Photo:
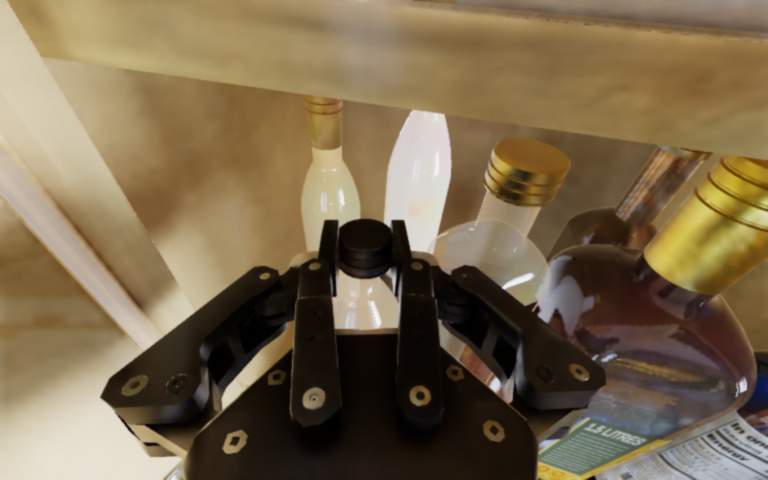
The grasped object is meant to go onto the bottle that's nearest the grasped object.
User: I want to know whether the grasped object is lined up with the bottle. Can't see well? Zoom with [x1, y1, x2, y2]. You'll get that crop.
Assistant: [300, 200, 410, 310]
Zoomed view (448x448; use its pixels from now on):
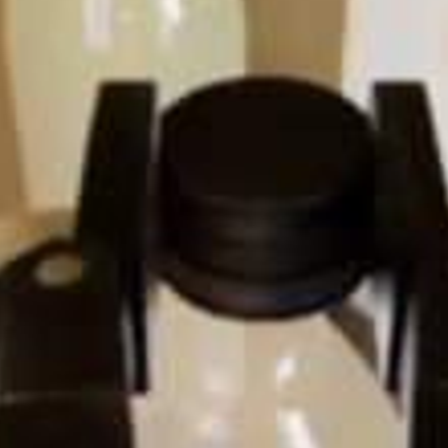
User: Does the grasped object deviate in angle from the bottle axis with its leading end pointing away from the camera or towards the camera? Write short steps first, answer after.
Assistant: Leading end at (264, 249)
10 mm back along its center line: (264, 189)
If it were straight, that would be at (265, 195)
The difference has a component of 6.2 px away from the camera
At about 5.32 px/mm, that's 6.2 / 5.32 = 1.2 mm
Its tail end leans asin(1.2 / 10) = 7° that way, so its leading end points towards the camera
Answer: Towards
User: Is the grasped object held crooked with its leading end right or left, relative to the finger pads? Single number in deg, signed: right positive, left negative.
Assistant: 0
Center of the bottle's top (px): (238, 257)
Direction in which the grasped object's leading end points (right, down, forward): [-0.04, 0.81, 0.58]
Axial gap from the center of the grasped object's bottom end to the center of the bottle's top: 3.6 mm
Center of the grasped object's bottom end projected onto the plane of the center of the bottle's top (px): (263, 267)
